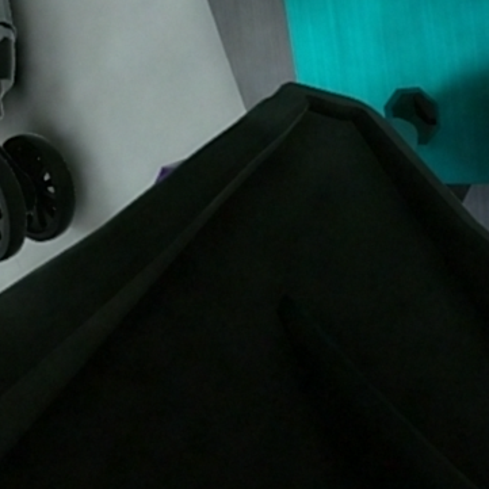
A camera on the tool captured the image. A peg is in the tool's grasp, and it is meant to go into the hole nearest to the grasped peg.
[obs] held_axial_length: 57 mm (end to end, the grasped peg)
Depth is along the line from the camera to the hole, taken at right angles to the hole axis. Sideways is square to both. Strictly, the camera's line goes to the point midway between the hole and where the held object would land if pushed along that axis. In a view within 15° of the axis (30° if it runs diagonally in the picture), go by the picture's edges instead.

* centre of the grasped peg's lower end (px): (405, 134)
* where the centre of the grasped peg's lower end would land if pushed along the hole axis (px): (407, 133)
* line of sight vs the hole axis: 26 degrees
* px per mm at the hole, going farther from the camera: 4.6

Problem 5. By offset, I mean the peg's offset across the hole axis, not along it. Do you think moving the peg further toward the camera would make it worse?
No

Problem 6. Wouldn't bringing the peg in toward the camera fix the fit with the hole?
Yes
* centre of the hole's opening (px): (411, 116)
